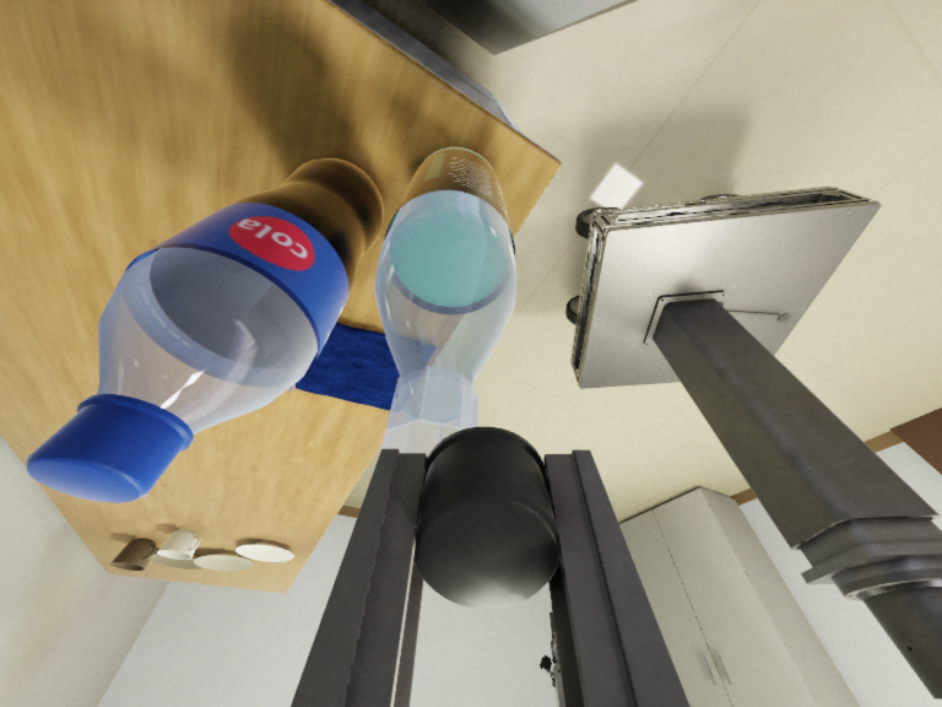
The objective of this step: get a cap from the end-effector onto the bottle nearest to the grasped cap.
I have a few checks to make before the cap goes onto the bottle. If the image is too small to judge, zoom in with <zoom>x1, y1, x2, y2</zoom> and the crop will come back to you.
<zoom>270, 340, 620, 690</zoom>
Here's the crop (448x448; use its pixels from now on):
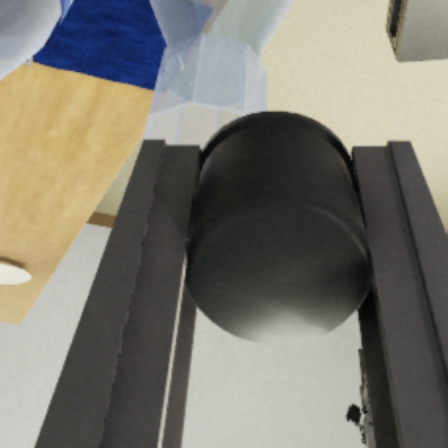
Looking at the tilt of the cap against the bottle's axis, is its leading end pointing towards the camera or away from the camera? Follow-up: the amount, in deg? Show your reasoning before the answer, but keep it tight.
If it were straight, the cap would be seen about 64° from end-on
It's seen about 39° from end-on
Its tail end leans 64 - 39 = 25° towards the camera, so its leading end points away from the camera
Final answer: Away, 25°
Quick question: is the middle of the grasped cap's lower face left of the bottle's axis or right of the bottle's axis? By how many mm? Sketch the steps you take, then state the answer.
Leading end at (274, 181), bottle at (203, 139)
Gap along the axis ≈ 9.5 mm
Pushed straight on, it lands at (273, 145)
Its miss has a component of 69.7 px right
Scale that way ≈ 3.97 px/mm
Offset = 69.7 / 3.97 = 17.6 mm
Final answer: Right, 17.6 mm
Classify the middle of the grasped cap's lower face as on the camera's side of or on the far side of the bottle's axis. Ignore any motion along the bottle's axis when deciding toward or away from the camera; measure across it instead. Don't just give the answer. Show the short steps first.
Leading end at (274, 181), bottle at (203, 139)
Gap along the axis ≈ 9.5 mm
Pushed straight on, it lands at (273, 145)
Its miss has a component of 3.7 px away from the camera
Scale that way ≈ 2.13 px/mm
Offset = 3.7 / 2.13 = 1.7 mm
Final answer: Far side
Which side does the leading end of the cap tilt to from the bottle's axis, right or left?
Right
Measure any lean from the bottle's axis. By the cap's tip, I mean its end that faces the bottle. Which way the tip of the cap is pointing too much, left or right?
It points too much to the right.
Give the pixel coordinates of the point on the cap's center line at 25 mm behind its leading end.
(278, 276)
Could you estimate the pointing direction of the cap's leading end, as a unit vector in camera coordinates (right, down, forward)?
[0.01, -0.30, 0.95]
